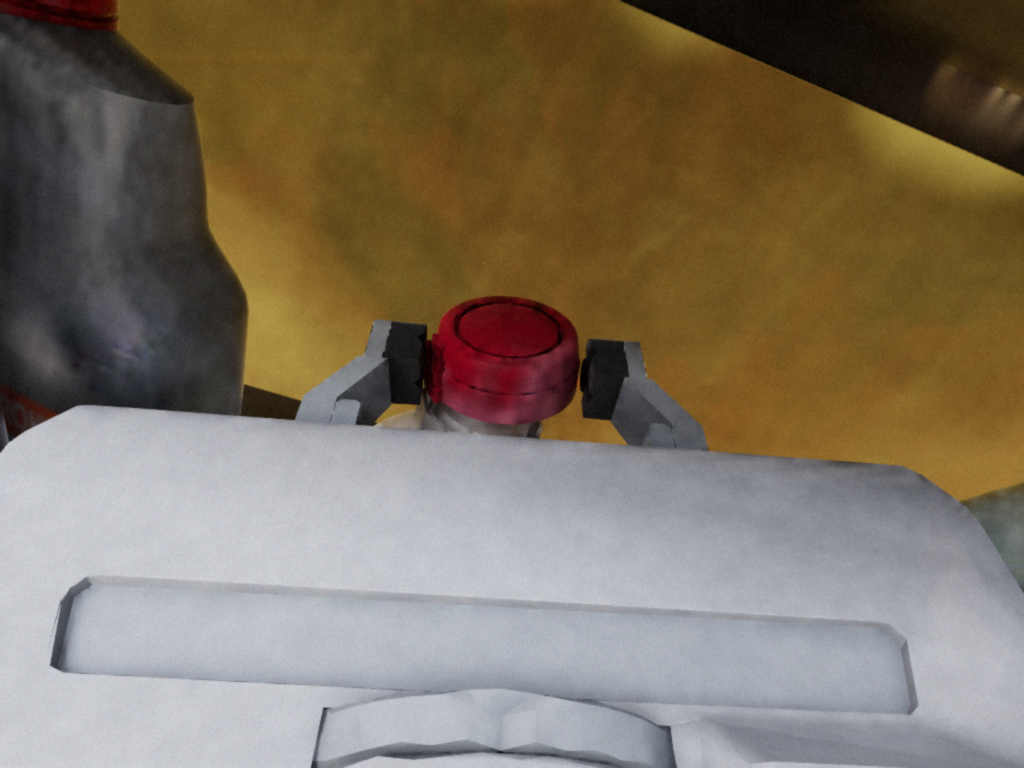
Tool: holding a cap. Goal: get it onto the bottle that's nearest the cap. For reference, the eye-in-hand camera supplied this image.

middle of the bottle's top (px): (485, 405)
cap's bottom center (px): (500, 379)
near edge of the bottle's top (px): (474, 432)
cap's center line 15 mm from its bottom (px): (504, 337)
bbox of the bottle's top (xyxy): [437, 376, 531, 437]
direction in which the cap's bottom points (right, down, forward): [-0.08, 0.81, 0.58]
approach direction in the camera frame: [-0.33, 0.80, 0.49]
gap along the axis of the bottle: 11.5 mm
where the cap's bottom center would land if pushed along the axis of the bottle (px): (488, 409)
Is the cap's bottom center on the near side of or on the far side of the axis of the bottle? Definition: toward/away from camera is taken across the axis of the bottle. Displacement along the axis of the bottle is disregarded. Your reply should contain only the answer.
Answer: near side
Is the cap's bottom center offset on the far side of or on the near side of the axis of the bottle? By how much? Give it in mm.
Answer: near side, 1.6 mm
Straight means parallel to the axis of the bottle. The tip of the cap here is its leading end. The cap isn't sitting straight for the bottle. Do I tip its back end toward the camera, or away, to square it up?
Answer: Away
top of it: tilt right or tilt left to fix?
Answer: right
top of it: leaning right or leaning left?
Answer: left
